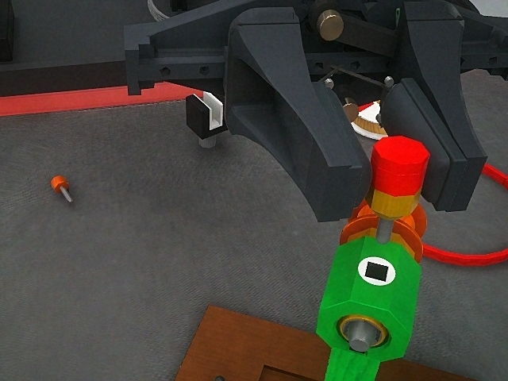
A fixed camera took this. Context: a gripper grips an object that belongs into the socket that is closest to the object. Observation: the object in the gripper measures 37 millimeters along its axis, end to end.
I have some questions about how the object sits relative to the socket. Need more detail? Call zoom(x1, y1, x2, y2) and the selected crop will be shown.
zoom(310, 110, 490, 290)
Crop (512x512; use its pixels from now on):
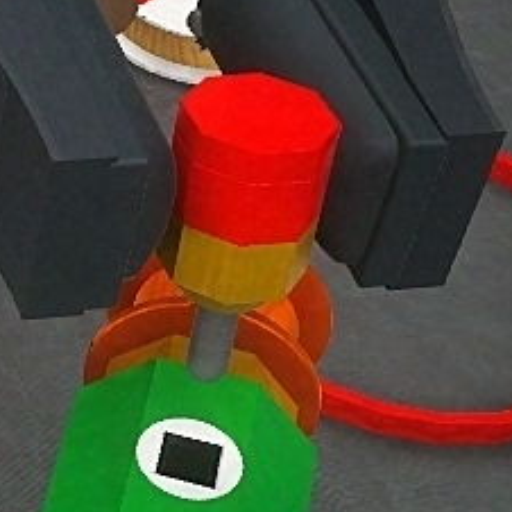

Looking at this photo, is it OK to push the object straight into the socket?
Not yet. Swing the object's rear end 3° to the right and 7° nearer to the camera, pivoting on its lower end. Shift the object 1 mm to the right and 3 mm nearer to the camera. Then slide it straight in.
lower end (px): (204, 375)
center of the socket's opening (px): (189, 458)
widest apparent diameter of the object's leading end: 39 px
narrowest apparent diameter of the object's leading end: 24 px
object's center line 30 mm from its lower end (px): (249, 165)
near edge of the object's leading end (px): (201, 386)
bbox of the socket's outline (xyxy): [157, 431, 220, 485]
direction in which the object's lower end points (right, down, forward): [-0.05, 0.82, 0.58]
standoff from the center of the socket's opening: 12 mm
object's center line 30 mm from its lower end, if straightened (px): (256, 186)
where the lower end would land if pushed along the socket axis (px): (186, 440)
